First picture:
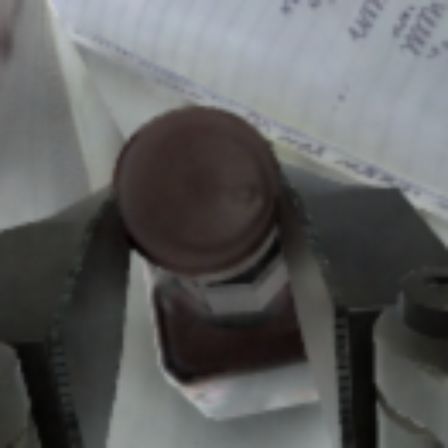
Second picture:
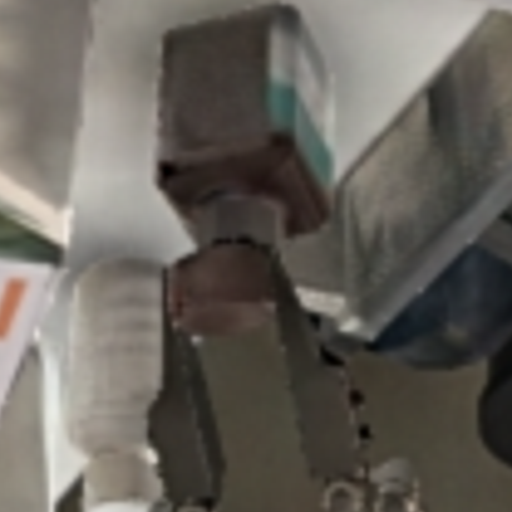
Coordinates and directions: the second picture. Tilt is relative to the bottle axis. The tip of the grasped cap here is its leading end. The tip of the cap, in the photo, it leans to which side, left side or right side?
left
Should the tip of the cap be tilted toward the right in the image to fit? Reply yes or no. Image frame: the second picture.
yes
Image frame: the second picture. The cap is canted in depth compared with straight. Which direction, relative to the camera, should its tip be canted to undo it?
Away from the camera
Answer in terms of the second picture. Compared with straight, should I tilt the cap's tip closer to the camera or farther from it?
Farther from the camera.
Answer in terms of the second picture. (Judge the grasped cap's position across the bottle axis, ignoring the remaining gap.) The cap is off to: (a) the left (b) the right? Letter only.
a
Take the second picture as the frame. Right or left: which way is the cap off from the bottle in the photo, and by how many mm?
Left, 4.7 mm
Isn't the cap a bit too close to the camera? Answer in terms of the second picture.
Yes
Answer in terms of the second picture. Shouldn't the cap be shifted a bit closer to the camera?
No
